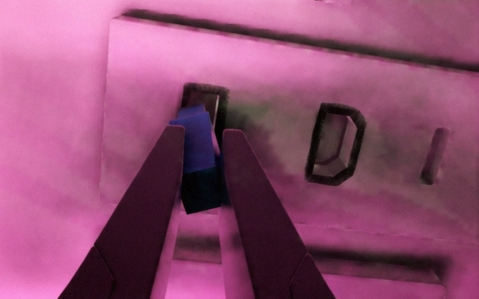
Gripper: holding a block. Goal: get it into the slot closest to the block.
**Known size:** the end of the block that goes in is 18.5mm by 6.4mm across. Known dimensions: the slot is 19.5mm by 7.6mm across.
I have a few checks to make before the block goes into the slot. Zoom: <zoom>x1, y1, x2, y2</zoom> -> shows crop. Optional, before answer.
<zoom>100, 50, 260, 210</zoom>
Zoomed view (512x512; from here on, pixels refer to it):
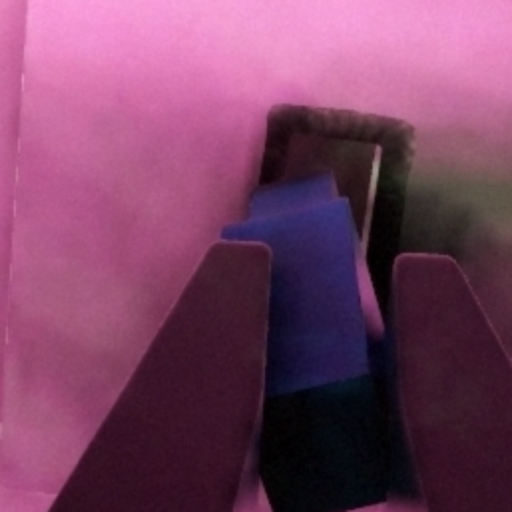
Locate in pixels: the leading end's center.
[322, 280]
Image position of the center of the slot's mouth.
[320, 252]
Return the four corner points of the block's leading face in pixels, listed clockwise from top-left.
[252, 187], [331, 167], [388, 367], [314, 385]
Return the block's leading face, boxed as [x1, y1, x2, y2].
[252, 167, 388, 385]
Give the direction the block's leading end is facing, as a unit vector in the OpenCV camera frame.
[-0.08, -0.44, 0.89]
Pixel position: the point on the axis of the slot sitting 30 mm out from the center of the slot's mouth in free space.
[317, 401]
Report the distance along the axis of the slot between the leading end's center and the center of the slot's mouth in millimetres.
1.8 mm
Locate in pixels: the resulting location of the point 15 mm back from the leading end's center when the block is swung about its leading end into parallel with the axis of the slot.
[321, 349]
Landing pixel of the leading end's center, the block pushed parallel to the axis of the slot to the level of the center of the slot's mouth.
[322, 273]
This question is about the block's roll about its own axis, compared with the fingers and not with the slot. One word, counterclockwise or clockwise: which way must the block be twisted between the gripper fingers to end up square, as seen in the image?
clockwise
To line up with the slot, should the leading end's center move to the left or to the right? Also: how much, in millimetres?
0.2 mm left
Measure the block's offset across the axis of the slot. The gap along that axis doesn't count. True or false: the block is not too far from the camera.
False
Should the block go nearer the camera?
Yes
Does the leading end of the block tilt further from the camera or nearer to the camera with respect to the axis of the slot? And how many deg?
6° nearer
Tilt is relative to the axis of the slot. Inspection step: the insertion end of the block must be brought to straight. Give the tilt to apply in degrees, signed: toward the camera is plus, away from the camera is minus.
-6°
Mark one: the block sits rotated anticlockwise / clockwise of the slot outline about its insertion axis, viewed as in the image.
anticlockwise
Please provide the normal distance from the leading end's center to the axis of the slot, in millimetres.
1.8
